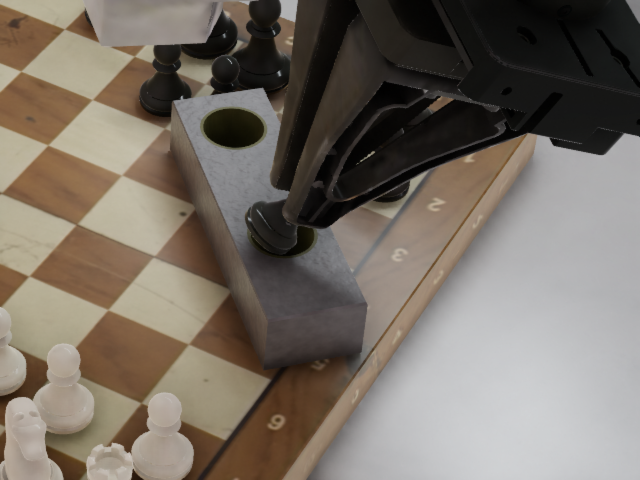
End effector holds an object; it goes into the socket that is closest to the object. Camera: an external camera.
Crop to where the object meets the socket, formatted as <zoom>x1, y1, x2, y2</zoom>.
<zoom>190, 160, 370, 340</zoom>
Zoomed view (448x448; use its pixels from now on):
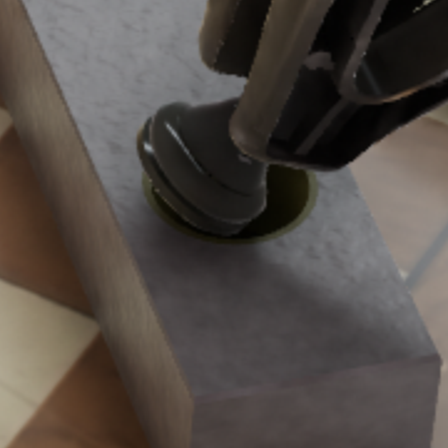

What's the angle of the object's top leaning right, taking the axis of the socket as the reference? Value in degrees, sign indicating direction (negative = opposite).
36.8

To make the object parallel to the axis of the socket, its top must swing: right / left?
Left

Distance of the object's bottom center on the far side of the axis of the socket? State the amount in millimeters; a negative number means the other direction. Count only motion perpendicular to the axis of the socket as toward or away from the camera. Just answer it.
-5.2

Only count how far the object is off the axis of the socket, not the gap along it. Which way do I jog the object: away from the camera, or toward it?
away

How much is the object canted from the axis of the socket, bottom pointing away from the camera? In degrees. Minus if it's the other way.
-7.6

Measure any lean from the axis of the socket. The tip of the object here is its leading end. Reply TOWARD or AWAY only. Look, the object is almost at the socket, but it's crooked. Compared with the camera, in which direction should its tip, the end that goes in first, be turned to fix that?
AWAY
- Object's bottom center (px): (188, 179)
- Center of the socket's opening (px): (230, 184)
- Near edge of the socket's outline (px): (225, 238)
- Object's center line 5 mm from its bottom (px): (219, 151)
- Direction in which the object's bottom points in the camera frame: [-0.66, 0.60, 0.45]
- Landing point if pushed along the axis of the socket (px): (186, 212)
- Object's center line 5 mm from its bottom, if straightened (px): (191, 145)
